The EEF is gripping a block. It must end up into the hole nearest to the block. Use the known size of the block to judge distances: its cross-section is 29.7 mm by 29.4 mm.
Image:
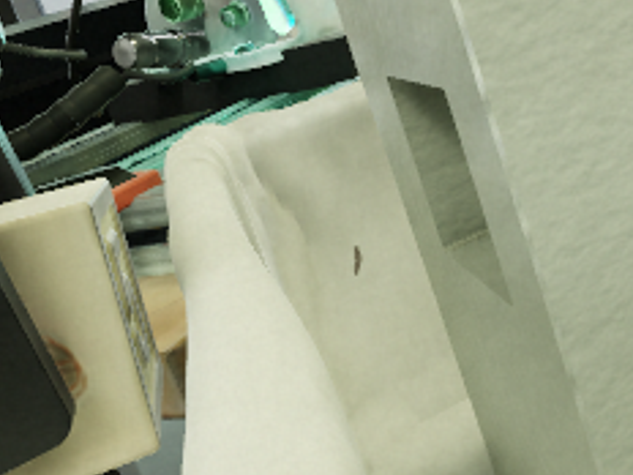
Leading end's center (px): (132, 298)
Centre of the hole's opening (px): (444, 181)
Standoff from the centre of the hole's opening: 43.4 mm
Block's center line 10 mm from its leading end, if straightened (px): (46, 333)

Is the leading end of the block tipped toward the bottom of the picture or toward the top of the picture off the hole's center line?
Down

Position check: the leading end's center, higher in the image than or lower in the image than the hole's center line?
Higher

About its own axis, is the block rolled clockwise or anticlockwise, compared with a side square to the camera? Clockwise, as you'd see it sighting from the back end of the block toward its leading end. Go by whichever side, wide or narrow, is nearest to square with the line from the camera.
Clockwise

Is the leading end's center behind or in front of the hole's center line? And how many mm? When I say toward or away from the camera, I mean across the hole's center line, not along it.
2.4 mm in front

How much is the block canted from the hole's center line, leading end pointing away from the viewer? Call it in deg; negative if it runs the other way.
2
